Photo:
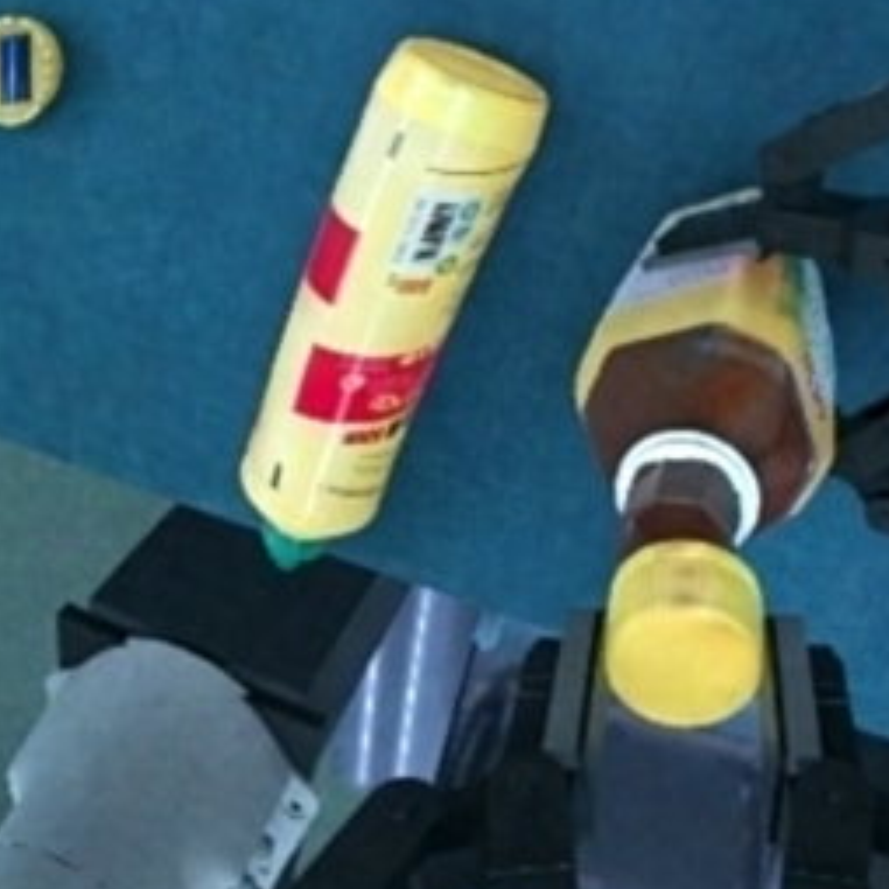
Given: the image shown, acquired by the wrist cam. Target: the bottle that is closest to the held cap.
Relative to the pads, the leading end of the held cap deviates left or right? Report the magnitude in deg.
Right, 1 degree
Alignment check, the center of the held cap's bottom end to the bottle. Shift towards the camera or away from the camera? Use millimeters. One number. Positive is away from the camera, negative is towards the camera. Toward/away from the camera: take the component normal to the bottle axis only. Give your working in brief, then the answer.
Leading end at [683, 603], bottle at [676, 548]
Gap along the axis ≈ 6.9 mm
Pushed straight on, it lands at [687, 583]
Its miss has a component of 32.3 px away from the camera
Scale that way ≈ 4.28 px/mm
Offset = 32.3 / 4.28 = 7.5 mm
Answer: -7.5
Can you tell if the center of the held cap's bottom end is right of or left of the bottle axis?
Right
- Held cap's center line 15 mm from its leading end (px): [681, 656]
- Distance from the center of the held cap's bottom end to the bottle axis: 8.3 mm
